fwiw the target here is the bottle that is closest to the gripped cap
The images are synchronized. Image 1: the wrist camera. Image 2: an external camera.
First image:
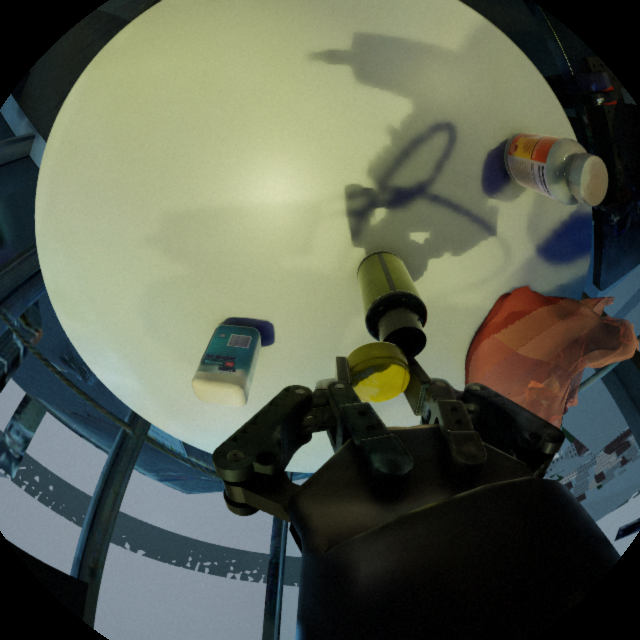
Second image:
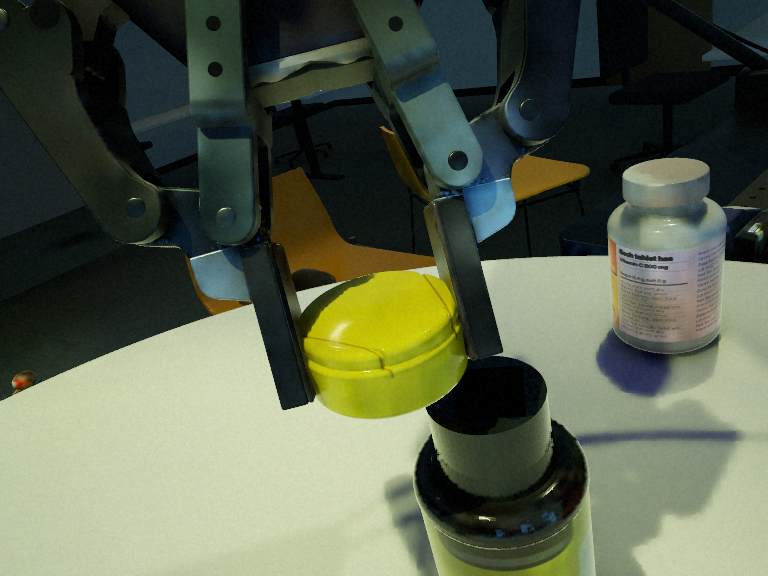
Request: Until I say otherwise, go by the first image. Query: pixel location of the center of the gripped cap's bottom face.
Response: (375, 364)

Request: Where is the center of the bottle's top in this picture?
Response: (404, 344)

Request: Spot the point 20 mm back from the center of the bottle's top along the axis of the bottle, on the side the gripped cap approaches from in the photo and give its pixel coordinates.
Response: (410, 365)

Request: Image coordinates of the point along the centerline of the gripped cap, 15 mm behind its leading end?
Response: (378, 382)

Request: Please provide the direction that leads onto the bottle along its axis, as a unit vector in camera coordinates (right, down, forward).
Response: [0.03, -0.62, 0.79]

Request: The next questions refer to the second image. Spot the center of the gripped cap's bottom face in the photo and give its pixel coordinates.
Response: (388, 365)

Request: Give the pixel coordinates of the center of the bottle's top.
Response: (483, 391)

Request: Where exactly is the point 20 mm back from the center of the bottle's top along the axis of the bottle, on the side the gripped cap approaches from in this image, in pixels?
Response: (472, 329)

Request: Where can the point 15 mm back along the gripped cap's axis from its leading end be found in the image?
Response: (376, 315)

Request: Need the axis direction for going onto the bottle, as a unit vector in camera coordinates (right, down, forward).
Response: [0.22, 0.86, 0.45]

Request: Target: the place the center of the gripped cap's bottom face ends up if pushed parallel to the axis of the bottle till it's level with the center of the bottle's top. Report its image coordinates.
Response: (402, 417)

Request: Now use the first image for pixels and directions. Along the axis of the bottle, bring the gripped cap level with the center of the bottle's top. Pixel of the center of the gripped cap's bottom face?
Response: (372, 345)

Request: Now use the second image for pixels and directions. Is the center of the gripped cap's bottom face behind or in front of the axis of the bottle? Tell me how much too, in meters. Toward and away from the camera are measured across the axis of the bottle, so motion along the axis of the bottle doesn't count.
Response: in front, 0.0036 m

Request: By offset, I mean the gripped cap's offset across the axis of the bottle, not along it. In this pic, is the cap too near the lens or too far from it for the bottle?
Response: Too near
